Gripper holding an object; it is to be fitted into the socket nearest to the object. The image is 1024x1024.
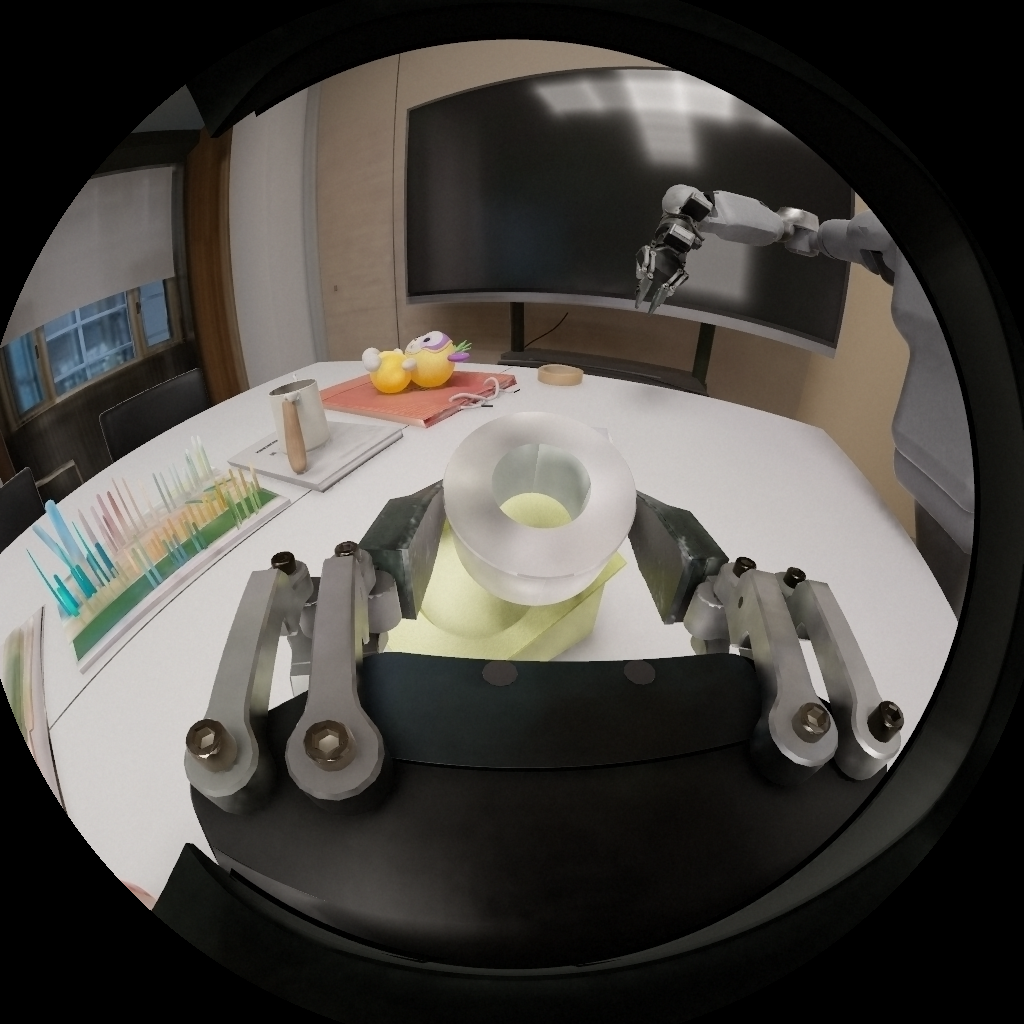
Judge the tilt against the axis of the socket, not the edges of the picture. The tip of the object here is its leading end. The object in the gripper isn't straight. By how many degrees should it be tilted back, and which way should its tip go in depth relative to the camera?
4°, tip away from the camera

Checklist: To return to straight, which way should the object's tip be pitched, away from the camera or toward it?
The tip should be pitched 4° away from the camera.

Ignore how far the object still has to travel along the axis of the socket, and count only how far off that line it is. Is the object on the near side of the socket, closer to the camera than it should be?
No

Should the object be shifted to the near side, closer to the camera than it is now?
Yes

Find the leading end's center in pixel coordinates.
(533, 527)

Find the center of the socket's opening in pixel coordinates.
(473, 569)

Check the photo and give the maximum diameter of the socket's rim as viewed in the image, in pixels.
134 px

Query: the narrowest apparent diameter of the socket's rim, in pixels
129 px

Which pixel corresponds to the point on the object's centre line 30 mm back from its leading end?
(540, 487)

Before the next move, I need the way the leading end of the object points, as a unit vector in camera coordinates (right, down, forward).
[-0.03, 0.47, 0.88]

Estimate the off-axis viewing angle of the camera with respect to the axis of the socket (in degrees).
15 degrees

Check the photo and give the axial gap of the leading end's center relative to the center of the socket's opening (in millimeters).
34.2 mm

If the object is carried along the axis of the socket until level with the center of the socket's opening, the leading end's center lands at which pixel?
(526, 553)

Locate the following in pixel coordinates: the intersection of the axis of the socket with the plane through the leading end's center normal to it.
(467, 547)

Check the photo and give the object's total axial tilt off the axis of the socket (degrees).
4 degrees
